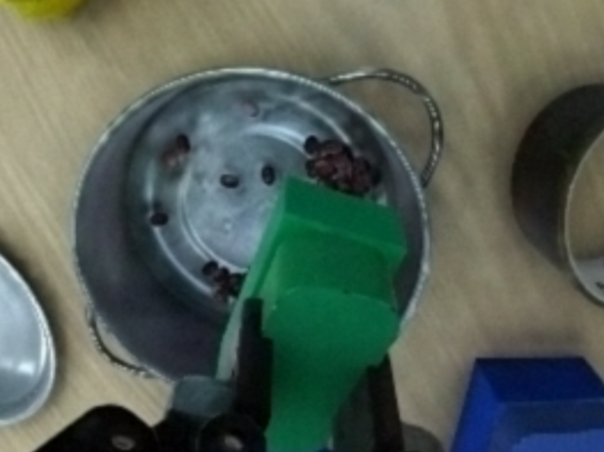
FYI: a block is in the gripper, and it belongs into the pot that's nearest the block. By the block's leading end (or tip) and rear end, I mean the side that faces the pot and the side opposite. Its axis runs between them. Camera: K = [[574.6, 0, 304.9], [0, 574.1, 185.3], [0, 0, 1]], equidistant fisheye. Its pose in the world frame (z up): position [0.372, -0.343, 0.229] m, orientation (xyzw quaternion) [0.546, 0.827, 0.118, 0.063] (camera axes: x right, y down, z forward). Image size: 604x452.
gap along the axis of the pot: 23.4 mm
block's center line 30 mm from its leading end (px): [302, 359]

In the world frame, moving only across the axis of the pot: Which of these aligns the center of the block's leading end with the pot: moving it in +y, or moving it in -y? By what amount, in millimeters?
-y, 15.8 mm

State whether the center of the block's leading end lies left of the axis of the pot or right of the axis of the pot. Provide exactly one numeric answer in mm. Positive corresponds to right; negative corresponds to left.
17.4

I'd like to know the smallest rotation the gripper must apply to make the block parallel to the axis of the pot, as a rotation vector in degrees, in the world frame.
[4, -13, 0]
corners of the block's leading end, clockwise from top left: [286, 174], [398, 210], [315, 366], [221, 342]
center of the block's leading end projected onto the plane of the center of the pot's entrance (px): [301, 252]

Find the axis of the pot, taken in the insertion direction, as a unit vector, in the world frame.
[0.00, 0.00, -1.00]
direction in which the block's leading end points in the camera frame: [-0.01, -0.48, 0.87]
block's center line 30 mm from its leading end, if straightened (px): [305, 336]
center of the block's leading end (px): [302, 283]

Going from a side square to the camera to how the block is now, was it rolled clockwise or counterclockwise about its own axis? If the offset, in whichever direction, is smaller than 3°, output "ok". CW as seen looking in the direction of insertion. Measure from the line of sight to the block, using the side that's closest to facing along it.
clockwise
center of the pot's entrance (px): [246, 255]

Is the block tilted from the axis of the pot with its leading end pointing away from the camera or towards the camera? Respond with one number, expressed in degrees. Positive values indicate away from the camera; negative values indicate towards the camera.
-14

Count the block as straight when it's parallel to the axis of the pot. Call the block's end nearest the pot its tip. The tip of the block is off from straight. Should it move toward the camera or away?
away
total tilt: 14°
